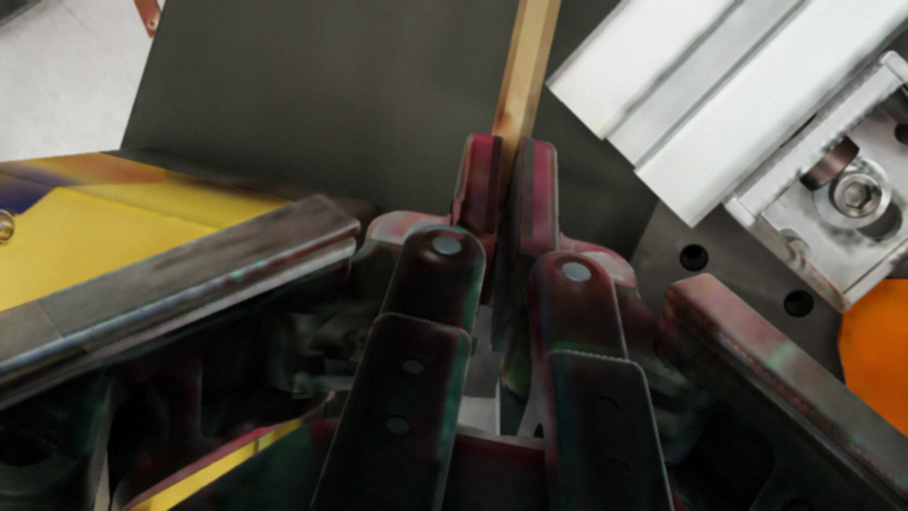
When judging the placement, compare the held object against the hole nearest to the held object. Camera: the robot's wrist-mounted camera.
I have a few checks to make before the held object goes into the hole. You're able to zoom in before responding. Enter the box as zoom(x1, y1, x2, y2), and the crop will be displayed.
zoom(400, 260, 520, 380)
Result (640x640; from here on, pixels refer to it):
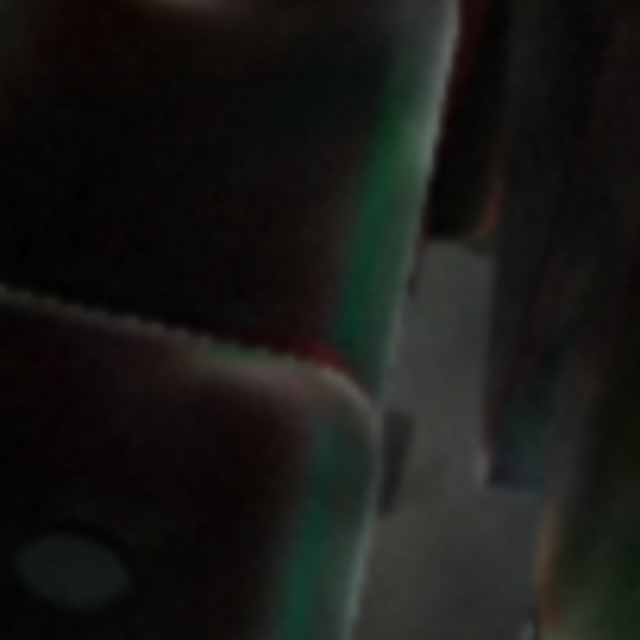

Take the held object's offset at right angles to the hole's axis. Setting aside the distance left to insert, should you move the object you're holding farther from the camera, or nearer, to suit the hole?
Nearer

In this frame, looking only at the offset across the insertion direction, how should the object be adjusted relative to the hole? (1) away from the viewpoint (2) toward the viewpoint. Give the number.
2

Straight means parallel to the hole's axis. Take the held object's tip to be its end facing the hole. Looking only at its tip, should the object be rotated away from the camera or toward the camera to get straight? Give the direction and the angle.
Away from the camera, 16°

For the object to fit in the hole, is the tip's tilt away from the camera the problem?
No

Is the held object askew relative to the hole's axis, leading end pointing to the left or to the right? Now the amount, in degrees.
right, 2°
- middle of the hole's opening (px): (341, 450)
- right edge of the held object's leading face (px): (489, 240)
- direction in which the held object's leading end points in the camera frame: [-0.20, 0.96, 0.21]
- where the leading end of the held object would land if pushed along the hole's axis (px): (371, 326)
